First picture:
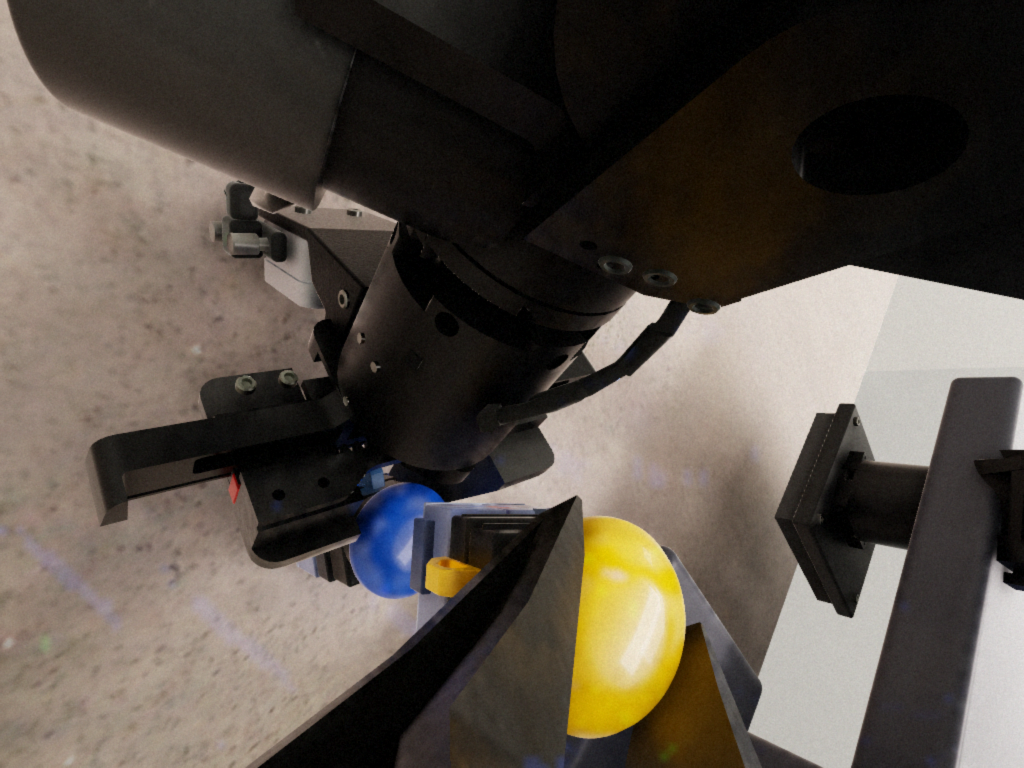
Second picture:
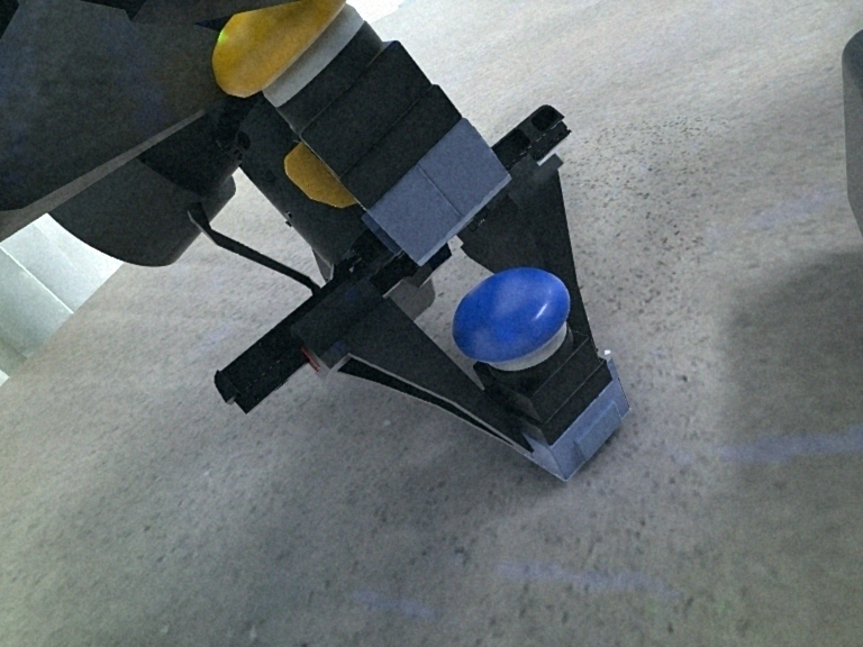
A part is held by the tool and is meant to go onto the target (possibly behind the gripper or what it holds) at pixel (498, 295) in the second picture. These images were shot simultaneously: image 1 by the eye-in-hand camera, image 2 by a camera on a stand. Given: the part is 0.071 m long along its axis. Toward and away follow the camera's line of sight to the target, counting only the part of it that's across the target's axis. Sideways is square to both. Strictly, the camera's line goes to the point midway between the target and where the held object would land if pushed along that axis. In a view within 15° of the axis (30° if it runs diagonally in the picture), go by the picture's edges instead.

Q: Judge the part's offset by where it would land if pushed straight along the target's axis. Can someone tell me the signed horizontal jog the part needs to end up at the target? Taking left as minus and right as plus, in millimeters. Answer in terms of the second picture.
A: +4.1 mm

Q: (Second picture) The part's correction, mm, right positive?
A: 4.1 mm

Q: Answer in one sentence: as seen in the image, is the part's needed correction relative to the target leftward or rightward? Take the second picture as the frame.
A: Its needed correction is rightward.

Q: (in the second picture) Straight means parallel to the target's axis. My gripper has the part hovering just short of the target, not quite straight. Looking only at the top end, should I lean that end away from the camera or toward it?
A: Toward the camera.

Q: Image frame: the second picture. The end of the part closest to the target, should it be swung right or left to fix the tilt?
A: It should be swung left.

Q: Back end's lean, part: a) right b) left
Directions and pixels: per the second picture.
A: b

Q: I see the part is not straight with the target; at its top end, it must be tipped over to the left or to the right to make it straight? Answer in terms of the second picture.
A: It must be tipped to the right.
